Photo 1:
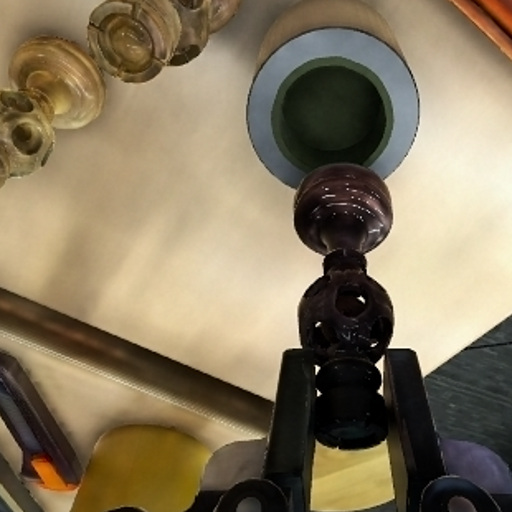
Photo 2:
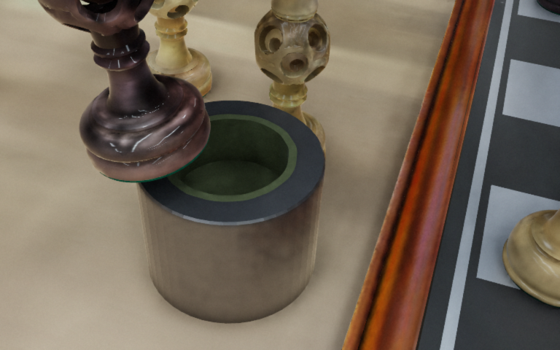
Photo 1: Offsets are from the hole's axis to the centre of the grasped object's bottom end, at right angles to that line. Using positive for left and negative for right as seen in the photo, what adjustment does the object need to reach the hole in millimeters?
+0.9 mm
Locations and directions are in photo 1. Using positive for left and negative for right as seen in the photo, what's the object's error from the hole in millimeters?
-0.9 mm
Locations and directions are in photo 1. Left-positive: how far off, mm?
-0.9 mm
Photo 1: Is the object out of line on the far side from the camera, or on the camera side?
On the far side from the camera, 20.9 mm.
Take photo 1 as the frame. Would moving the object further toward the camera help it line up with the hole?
Yes
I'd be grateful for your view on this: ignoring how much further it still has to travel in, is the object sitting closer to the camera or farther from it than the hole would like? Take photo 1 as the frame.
farther
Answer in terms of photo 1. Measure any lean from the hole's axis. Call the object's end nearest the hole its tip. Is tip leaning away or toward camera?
toward
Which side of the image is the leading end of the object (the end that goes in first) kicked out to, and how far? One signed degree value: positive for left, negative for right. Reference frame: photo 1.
-2°
